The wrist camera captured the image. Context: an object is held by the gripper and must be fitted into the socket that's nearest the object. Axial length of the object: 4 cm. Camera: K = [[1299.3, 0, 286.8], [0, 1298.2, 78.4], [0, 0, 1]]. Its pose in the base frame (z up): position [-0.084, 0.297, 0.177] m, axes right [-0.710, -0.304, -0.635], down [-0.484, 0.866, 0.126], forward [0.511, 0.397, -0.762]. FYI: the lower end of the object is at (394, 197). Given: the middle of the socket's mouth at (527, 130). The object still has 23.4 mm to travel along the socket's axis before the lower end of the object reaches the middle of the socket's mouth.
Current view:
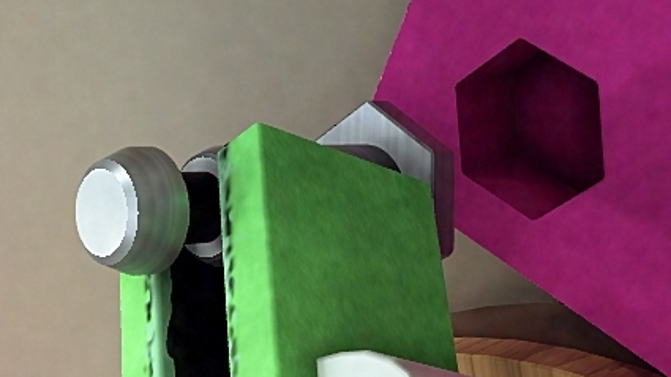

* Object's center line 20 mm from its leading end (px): (264, 203)
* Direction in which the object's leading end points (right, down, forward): [0.72, 0.03, 0.69]
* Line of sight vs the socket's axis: 31 deg
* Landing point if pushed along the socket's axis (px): (500, 160)

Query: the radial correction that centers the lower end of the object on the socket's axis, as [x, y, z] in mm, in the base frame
[-1.6, -5.5, 0.0]

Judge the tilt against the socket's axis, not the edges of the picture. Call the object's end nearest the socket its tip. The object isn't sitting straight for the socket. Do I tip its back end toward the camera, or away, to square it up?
Toward

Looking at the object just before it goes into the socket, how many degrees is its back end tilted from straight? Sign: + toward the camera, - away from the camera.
-3°

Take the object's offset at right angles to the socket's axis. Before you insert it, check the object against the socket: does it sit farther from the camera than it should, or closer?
Farther

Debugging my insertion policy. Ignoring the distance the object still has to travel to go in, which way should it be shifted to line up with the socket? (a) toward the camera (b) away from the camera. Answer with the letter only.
a

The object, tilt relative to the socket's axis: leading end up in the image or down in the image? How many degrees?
10 deg down

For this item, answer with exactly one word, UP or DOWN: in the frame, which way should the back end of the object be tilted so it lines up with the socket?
DOWN

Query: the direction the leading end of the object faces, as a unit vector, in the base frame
[-0.17, 0.08, -0.98]

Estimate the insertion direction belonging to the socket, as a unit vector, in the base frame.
[0.00, 0.00, -1.00]
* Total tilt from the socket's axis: 11 deg
